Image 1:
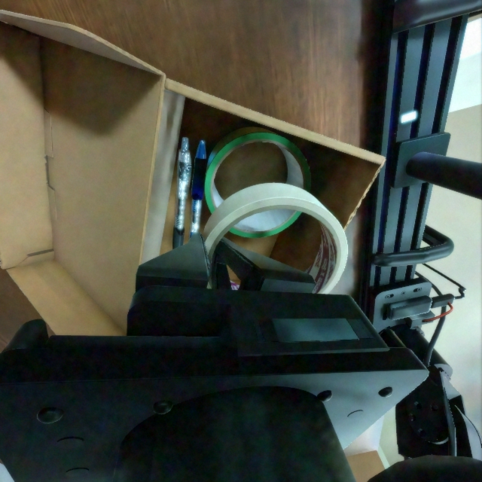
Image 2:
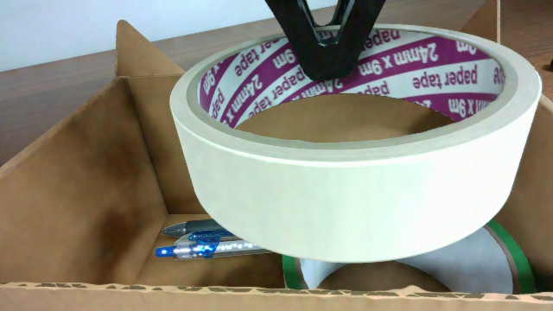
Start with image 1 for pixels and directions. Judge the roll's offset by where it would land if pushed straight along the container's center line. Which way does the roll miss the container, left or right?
right
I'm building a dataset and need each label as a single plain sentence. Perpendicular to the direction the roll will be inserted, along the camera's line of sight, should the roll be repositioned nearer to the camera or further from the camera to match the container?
It should be repositioned further from the camera.
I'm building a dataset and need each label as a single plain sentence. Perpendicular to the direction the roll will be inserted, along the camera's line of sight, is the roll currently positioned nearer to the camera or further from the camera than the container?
It is positioned nearer to the camera.
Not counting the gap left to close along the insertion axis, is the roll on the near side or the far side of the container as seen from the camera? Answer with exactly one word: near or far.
near
